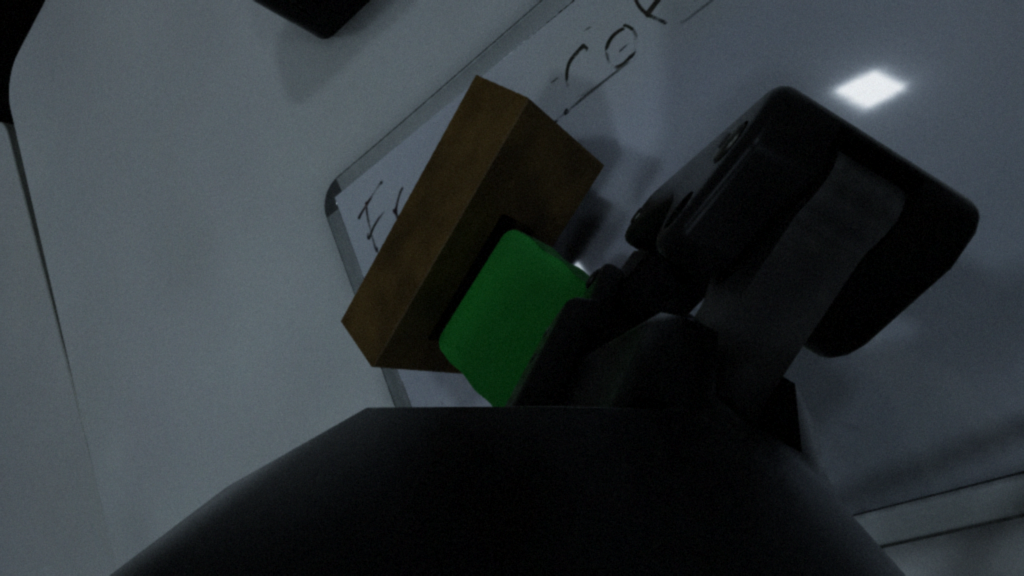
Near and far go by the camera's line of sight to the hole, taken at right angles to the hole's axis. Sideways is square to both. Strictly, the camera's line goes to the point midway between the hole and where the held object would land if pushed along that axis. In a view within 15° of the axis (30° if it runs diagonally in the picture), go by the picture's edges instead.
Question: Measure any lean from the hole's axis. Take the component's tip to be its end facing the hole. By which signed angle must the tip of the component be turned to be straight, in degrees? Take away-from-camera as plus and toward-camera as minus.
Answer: +4°
